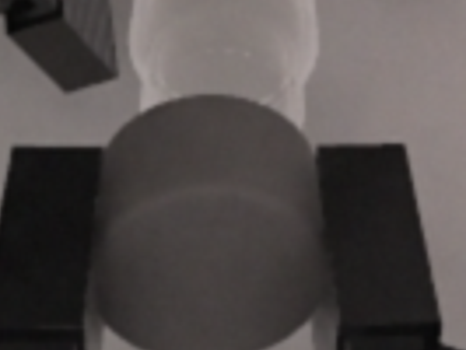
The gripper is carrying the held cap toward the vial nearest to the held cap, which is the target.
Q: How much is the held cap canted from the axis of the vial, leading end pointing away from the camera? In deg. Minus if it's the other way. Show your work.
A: Leading end at (207, 178)
10 mm back along its center line: (207, 261)
If it were straight, that would be at (205, 256)
The difference has a component of 5.7 px away from the camera
At about 9.28 px/mm, that's 5.7 / 9.28 = 0.6 mm
Its tail end leans asin(0.6 / 10) = 3° that way, so its leading end points toward the camera
So: -3
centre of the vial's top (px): (223, 119)
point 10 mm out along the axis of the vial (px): (222, 187)
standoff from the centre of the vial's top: 8.5 mm
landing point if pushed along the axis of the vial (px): (209, 121)
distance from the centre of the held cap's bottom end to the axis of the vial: 1.4 mm
